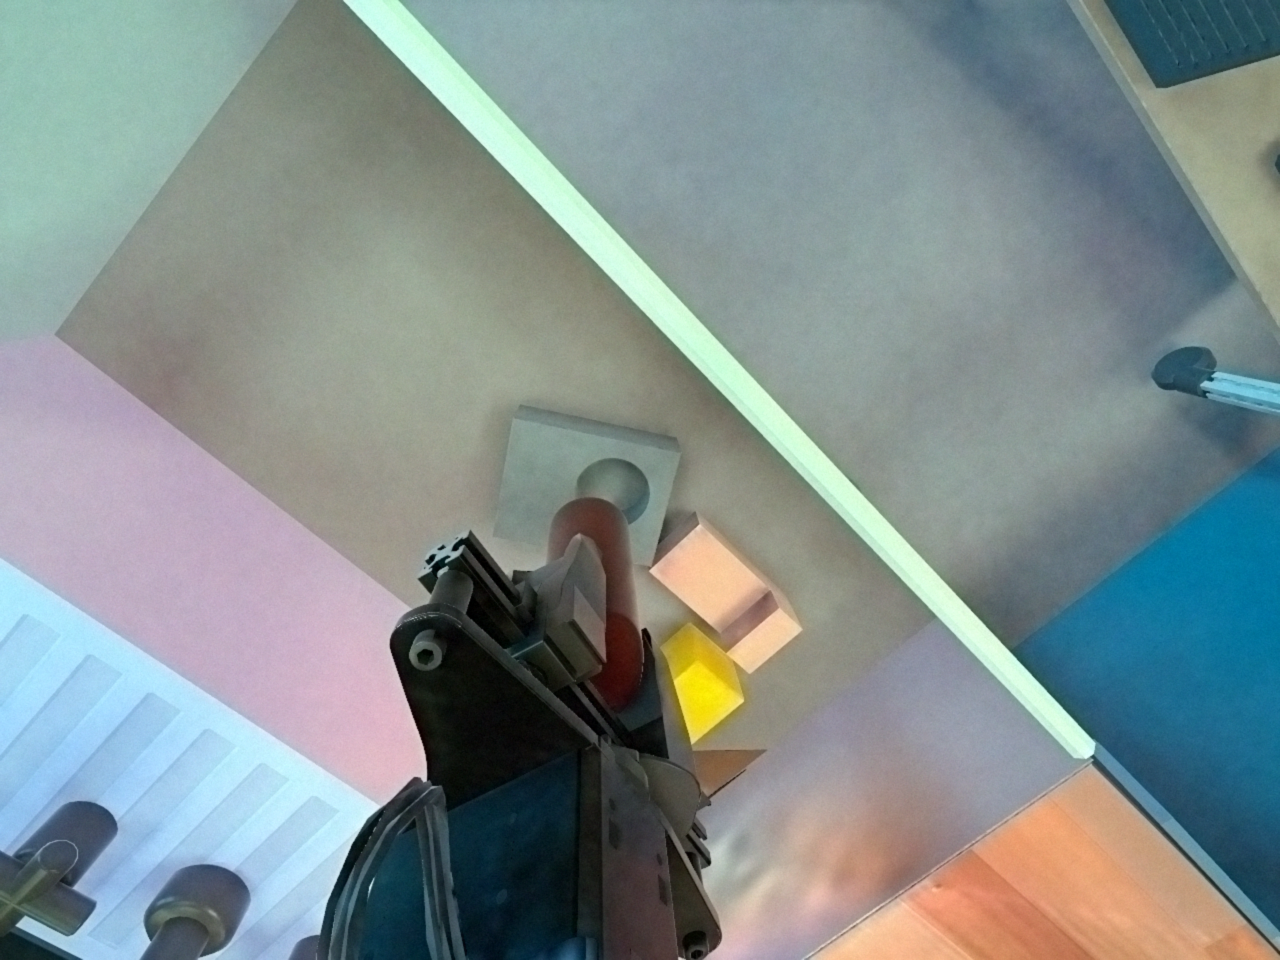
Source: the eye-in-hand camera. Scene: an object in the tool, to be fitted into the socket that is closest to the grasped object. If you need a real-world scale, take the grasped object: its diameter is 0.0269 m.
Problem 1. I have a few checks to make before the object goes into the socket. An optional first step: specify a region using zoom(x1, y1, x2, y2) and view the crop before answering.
zoom(480, 390, 710, 620)
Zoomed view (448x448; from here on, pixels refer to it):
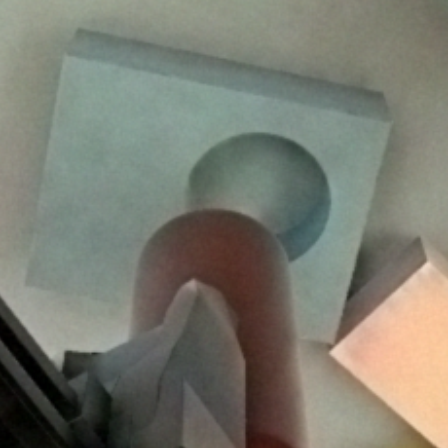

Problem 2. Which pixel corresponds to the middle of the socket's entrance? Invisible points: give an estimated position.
(257, 202)

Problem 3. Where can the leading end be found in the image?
(213, 276)

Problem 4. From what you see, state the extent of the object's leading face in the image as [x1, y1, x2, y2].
[135, 206, 289, 343]

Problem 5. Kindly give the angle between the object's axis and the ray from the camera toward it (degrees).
28°

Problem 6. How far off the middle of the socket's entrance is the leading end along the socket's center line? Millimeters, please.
26 mm

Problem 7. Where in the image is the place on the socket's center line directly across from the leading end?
(258, 256)

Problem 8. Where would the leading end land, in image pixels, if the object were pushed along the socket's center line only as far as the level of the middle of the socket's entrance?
(217, 221)

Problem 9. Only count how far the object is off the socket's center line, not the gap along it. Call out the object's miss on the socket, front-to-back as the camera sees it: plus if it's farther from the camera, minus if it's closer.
+4 mm

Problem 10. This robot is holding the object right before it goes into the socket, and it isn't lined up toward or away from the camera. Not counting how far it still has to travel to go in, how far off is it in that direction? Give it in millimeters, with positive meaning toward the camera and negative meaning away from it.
-4 mm
